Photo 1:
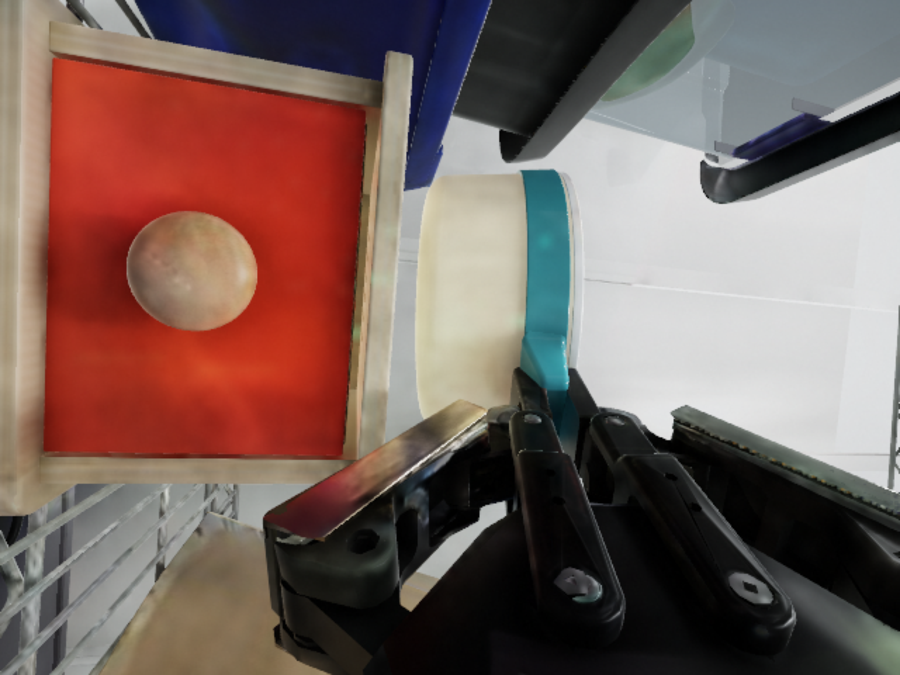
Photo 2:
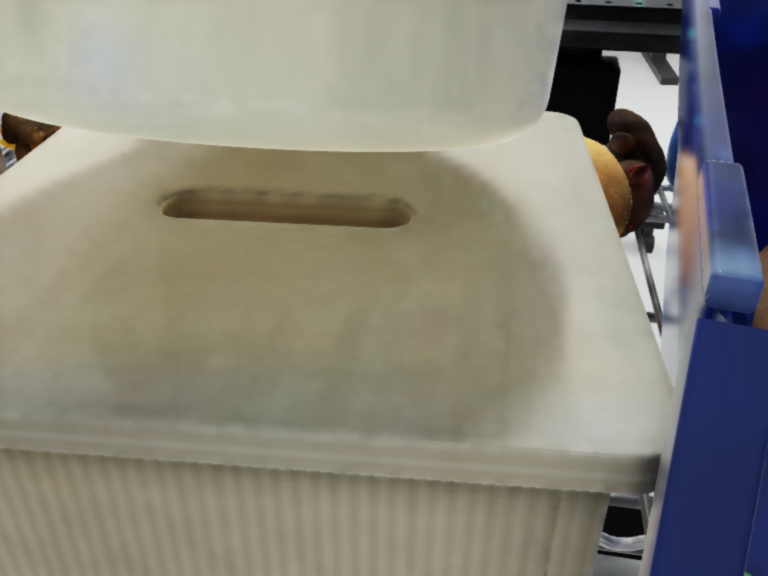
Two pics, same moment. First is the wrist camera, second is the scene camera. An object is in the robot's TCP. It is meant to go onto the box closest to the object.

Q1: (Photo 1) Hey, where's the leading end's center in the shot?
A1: (427, 304)
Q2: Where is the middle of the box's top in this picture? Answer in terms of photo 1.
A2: (383, 293)
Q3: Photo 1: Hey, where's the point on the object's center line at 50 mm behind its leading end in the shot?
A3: (529, 307)
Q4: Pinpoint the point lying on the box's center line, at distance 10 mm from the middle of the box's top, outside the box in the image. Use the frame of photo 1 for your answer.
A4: (403, 295)
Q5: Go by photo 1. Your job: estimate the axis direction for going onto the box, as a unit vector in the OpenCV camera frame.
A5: [-0.98, -0.07, -0.21]
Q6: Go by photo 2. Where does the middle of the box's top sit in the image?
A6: (286, 206)
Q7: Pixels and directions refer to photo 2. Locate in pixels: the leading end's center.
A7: (265, 113)
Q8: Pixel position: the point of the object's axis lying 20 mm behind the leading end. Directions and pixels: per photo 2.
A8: (268, 17)
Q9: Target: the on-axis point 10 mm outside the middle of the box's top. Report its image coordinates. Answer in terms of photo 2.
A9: (283, 166)
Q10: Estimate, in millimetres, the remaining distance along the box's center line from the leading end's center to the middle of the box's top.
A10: 21.9 mm
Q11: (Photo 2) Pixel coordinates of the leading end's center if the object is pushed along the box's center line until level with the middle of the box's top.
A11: (273, 204)
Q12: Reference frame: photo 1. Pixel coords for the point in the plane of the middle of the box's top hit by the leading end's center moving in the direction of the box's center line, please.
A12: (382, 300)
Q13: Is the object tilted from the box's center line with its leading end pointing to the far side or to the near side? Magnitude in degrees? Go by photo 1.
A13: far side, 13.9 degrees
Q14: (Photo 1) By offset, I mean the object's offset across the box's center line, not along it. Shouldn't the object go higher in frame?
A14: Yes
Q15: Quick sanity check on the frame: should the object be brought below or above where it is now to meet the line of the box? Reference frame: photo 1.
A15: Above
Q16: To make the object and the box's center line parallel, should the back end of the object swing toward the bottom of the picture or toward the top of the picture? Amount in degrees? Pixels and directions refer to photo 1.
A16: down, 3.1 degrees
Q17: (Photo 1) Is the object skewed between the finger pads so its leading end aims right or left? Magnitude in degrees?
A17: left, 88.9 degrees
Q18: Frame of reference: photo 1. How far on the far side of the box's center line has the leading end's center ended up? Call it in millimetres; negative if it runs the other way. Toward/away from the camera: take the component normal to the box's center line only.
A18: -0.7
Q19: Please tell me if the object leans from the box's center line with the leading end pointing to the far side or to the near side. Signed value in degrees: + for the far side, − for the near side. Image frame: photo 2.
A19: -12.9
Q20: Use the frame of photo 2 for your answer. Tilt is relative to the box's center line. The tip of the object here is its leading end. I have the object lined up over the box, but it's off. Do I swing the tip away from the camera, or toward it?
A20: Away from the camera.
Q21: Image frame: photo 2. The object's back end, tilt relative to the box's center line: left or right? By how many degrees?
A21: right, 6.1 degrees
